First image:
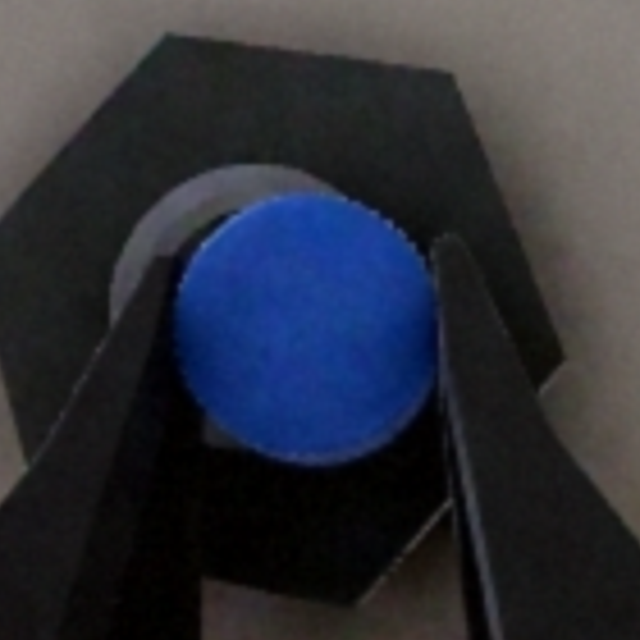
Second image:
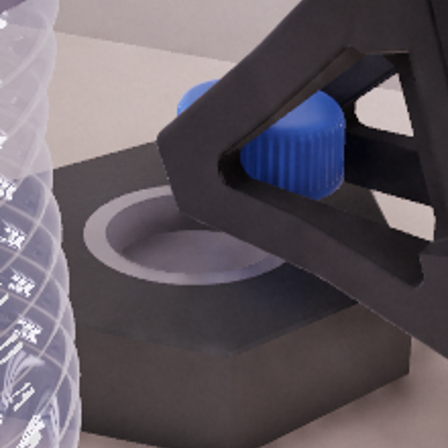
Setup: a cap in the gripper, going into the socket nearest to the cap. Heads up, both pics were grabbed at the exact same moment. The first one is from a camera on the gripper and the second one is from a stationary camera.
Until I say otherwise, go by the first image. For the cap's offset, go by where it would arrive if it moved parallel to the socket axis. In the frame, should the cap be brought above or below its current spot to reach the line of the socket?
Above
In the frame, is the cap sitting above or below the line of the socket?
Below
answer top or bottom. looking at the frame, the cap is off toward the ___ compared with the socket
bottom
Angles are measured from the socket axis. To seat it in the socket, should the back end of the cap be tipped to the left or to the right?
left
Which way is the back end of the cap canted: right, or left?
It's canted right.
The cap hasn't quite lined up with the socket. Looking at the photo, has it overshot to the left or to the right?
It has overshot to the right.
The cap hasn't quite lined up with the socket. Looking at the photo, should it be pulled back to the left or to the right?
It should be pulled back to the left.
